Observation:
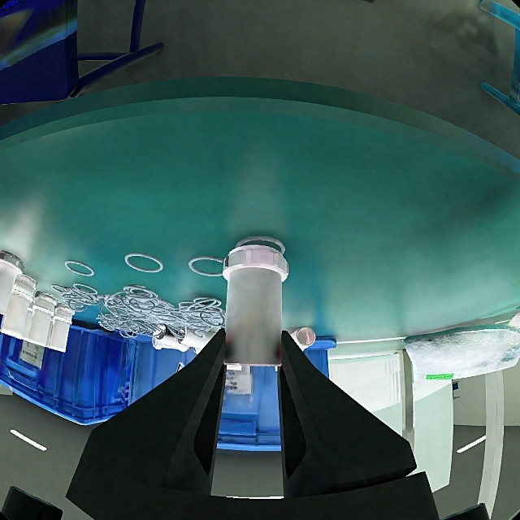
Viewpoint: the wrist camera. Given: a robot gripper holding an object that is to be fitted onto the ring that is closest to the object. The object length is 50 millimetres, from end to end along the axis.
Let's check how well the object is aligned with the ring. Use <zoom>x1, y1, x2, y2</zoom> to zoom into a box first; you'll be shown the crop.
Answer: <zoom>150, 180, 380, 410</zoom>
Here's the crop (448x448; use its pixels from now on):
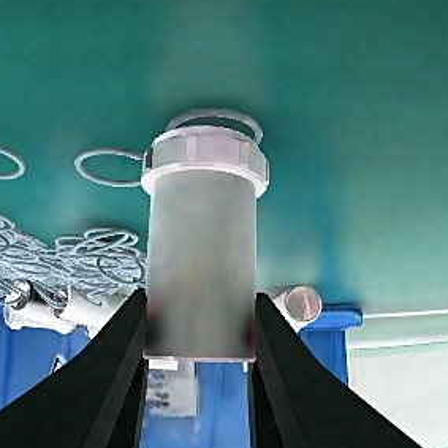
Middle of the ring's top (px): (213, 138)
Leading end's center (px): (205, 149)
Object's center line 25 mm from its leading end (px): (202, 249)
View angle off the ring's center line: 61°
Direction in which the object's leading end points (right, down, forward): [0.02, -0.91, 0.42]
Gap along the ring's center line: 3 mm
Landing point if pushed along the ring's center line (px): (205, 138)
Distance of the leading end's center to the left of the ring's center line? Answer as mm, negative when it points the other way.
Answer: 2
